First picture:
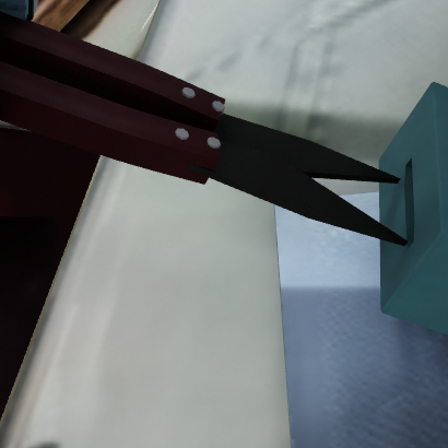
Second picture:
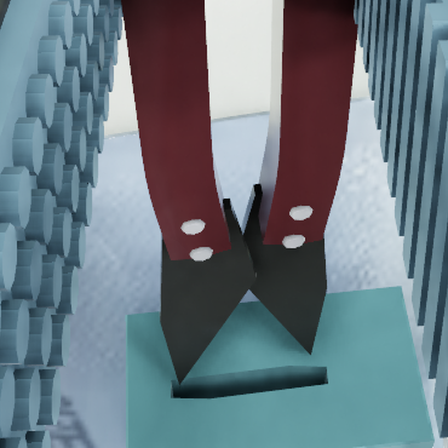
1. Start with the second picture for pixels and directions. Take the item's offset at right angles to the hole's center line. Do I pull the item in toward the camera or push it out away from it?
Pull it in toward the camera, 3 mm.
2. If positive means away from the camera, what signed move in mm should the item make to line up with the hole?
-3 mm
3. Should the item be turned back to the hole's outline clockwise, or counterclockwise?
clockwise
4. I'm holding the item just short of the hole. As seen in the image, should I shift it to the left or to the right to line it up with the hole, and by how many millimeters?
To the right, 1 mm
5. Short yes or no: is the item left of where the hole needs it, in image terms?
Yes
